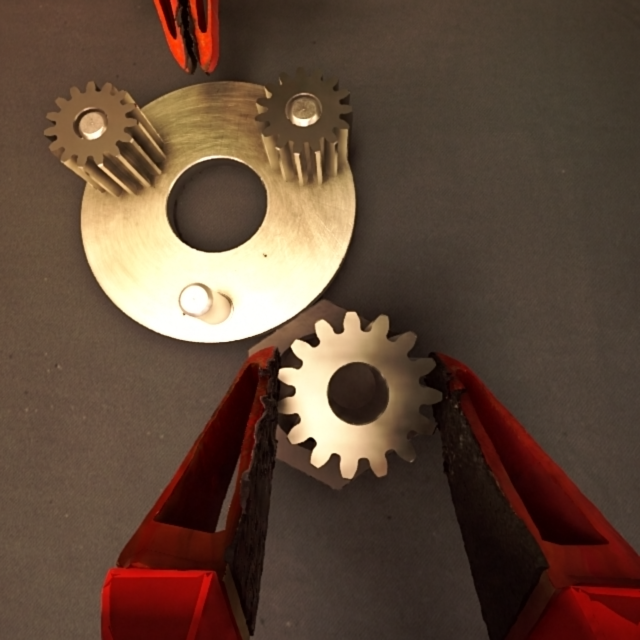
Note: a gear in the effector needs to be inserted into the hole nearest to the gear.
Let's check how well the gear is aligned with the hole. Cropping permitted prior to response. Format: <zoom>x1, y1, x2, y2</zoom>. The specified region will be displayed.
<zoom>200, 230, 530, 560</zoom>
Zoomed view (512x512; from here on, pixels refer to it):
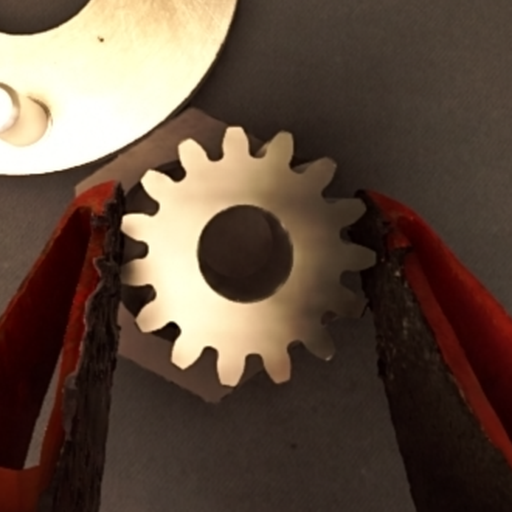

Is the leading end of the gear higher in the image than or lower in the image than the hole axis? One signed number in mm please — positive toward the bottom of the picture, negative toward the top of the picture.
-2.6

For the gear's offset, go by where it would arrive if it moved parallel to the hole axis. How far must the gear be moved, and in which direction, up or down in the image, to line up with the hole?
2.6 mm down

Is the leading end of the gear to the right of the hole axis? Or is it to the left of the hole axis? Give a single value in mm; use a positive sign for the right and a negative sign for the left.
+7.1
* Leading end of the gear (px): [235, 240]
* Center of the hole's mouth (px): [202, 249]
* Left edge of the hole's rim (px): [107, 249]
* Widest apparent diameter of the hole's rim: 193 px
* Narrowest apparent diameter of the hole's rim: 188 px
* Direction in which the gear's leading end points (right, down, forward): [0.04, 0.10, 0.99]
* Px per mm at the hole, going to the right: 4.3
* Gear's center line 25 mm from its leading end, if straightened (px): [244, 246]
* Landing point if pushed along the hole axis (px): [232, 238]
